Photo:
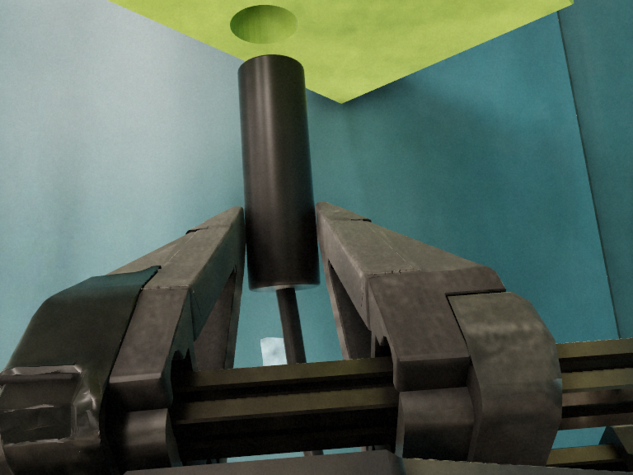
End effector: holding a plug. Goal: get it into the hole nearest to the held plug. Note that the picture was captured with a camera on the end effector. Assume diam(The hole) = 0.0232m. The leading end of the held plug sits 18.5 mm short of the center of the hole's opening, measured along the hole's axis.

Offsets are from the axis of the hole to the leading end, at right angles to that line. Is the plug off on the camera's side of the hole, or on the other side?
the camera's side

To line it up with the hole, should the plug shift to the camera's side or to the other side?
the other side

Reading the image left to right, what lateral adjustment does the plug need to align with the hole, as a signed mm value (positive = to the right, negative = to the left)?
-1.2 mm

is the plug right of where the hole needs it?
yes

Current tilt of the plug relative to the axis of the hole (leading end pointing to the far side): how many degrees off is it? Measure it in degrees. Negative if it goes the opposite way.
0

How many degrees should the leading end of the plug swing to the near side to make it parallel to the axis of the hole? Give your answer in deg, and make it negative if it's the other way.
0

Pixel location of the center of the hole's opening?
(264, 25)

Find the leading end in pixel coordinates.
(270, 70)

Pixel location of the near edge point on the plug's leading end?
(269, 53)

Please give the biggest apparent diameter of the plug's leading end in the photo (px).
67 px

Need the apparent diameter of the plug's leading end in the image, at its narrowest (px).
33 px

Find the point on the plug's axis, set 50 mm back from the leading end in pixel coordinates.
(280, 218)

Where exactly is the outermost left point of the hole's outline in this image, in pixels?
(229, 26)

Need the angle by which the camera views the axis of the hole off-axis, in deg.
58°

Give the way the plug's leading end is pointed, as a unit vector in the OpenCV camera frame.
[-0.08, -0.98, 0.19]

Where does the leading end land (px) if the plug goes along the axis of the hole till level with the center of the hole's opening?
(267, 19)

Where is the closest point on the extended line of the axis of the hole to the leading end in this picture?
(267, 75)
